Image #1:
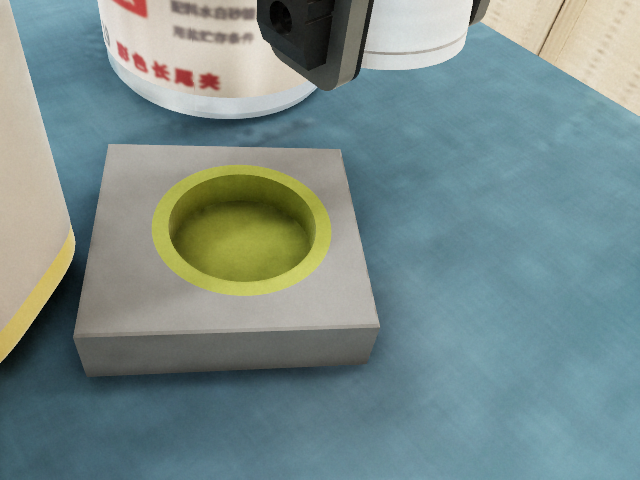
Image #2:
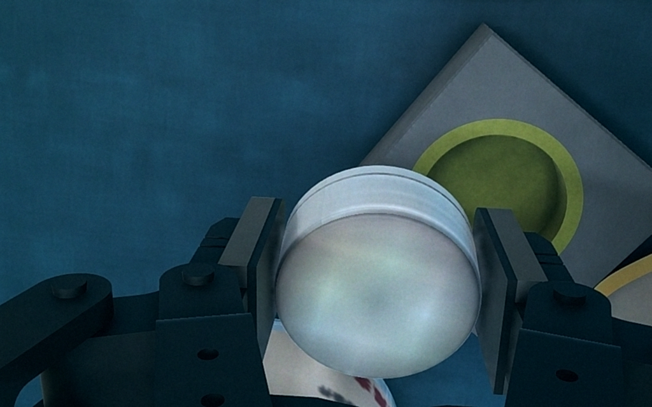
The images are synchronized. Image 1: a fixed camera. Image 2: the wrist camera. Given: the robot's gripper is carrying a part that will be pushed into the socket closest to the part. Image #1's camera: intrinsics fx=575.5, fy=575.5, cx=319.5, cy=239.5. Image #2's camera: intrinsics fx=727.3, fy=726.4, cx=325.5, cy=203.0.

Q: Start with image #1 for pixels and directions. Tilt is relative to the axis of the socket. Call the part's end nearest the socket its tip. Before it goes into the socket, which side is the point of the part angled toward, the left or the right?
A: It's angled toward the right.
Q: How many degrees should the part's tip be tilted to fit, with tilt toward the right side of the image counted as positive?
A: -5.8°
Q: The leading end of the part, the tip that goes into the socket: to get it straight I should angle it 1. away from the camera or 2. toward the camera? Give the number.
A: 1
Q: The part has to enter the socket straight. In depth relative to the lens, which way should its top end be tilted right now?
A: Toward the lens
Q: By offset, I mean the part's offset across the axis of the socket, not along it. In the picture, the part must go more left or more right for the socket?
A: More left
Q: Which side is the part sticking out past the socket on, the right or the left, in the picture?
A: right
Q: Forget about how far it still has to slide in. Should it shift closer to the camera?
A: Yes
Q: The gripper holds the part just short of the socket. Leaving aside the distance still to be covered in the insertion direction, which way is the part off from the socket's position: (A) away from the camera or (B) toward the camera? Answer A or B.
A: A
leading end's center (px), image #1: (379, 31)
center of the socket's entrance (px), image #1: (243, 223)
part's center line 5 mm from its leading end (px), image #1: (381, 10)
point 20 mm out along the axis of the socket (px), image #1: (246, 171)
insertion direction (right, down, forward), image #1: [-0.13, 0.66, 0.74]
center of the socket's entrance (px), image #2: (492, 205)
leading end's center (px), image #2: (377, 250)
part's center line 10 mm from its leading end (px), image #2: (377, 276)
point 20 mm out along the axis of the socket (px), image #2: (503, 232)
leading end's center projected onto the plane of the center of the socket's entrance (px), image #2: (378, 171)
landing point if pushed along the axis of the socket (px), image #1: (343, 192)
